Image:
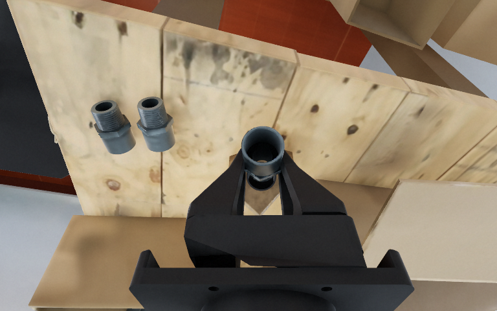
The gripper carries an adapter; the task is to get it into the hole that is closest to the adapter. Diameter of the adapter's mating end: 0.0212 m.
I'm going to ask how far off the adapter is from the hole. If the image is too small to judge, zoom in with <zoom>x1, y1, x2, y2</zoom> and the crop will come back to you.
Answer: <zoom>210, 110, 310, 210</zoom>
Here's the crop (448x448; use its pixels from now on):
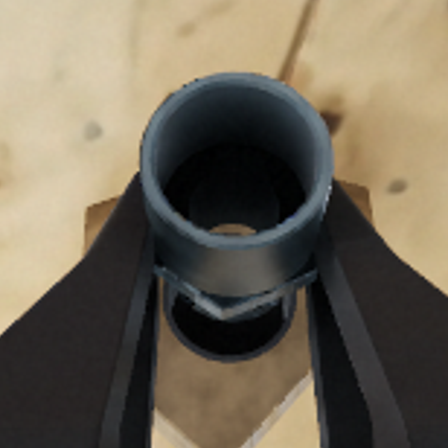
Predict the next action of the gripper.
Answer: Move the adapter 0.0027 m further from the camera. Then push it straight in.
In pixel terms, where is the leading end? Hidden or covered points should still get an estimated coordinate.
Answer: (231, 261)
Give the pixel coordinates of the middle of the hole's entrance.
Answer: (229, 296)
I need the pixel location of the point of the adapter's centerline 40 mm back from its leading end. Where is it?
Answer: (235, 163)
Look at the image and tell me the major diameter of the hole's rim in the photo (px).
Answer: 121 px
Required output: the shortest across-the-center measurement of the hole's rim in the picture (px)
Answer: 115 px
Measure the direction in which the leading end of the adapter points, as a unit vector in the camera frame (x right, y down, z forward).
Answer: [0.03, 0.37, 0.93]
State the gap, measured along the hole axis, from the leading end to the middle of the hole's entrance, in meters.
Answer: 0.0292 m
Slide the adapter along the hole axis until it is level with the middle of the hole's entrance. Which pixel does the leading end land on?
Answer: (228, 310)
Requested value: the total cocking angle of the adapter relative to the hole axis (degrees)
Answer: 1 degree
